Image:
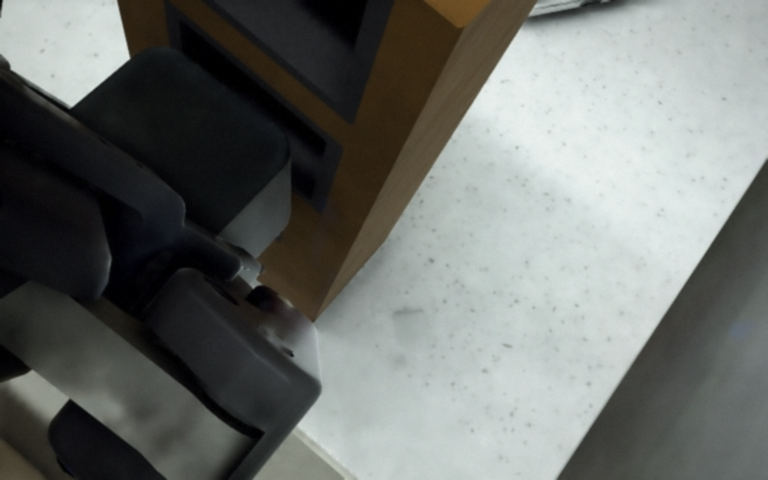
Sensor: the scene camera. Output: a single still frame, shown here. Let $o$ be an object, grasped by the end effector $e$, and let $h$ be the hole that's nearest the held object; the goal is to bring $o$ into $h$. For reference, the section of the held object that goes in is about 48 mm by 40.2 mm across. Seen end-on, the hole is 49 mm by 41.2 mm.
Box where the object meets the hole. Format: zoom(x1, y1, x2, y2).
zoom(90, 20, 420, 350)
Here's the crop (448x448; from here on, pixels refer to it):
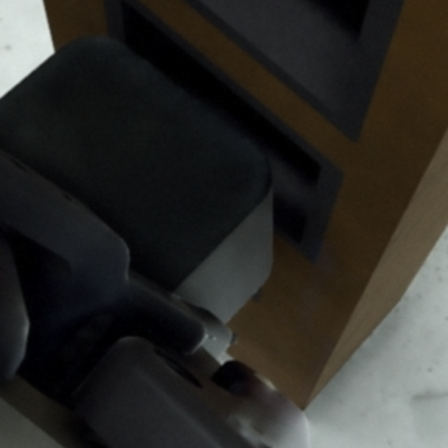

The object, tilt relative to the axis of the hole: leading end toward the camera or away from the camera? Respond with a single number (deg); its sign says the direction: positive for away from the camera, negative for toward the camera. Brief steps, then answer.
If it were straight, the object would be seen about 71° from end-on
It's seen about 71° from end-on
Its tail end leans 71 - 71 = 0°
So: 0

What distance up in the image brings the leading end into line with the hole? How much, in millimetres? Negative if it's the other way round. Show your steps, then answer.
Leading end at [200, 147], hole at [217, 131]
Gap along the axis ≈ 5.1 mm
Pushed straight in, it lands at [217, 130]
Its miss has a component of 1.2 px up in the image
Scale that way ≈ 5.1 px/mm
Offset = 1.2 / 5.1 = 0.2 mm
So: -0.2

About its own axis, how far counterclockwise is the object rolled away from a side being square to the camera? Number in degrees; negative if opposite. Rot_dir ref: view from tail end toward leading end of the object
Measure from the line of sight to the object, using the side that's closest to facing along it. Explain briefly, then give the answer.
Across its leading end, its midline runs from [125, 88] to [276, 207]
Square to the camera, that would run from [126, 71] to [270, 219]
So it's rolled about 23° counterclockwise
So: 23

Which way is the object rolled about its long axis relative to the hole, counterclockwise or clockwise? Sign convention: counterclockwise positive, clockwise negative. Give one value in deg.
5

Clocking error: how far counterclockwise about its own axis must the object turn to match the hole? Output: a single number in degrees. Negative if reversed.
-5

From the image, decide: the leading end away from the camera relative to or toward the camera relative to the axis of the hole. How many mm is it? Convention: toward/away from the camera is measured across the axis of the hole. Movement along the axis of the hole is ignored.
0.4 mm toward

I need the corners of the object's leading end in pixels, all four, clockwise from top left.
[112, 28], [277, 157], [275, 248], [137, 138]

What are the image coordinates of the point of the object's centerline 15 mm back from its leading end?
[147, 197]

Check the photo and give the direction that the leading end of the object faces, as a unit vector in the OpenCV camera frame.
[0.62, -0.70, 0.36]

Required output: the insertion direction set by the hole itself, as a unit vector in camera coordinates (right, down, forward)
[0.62, -0.70, 0.35]

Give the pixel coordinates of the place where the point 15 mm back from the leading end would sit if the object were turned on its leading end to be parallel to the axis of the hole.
[147, 197]
